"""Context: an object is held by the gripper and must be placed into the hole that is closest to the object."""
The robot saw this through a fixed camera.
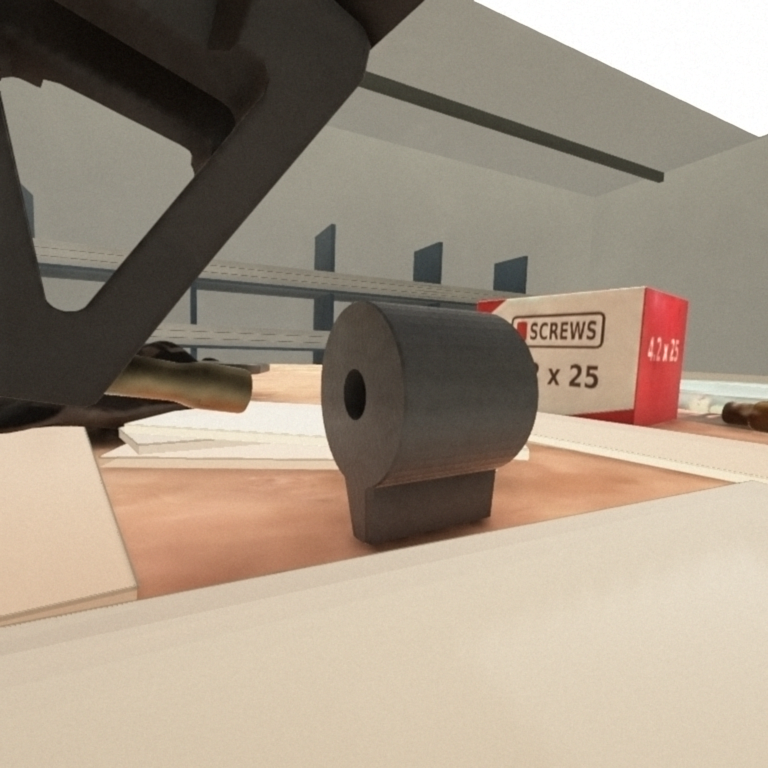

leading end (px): (245,392)
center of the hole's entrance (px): (354,394)
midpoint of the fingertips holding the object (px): (41,396)
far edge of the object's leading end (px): (237,391)
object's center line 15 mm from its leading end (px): (172,381)
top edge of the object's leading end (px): (248,369)
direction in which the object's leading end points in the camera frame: [0.77, 0.15, 0.62]
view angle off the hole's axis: 64°
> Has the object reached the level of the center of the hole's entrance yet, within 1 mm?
no
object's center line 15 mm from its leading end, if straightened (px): (169,393)
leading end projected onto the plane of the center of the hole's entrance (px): (343,389)
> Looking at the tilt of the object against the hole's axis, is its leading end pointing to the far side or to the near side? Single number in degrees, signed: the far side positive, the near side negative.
9
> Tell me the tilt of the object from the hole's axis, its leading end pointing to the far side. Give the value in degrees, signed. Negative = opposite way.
9
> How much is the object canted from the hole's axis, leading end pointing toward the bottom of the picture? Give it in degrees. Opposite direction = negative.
9
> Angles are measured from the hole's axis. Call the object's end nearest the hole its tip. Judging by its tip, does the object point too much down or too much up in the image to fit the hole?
down
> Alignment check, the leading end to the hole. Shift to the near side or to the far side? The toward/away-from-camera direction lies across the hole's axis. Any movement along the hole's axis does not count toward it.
near side
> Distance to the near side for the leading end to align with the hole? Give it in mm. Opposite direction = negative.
6
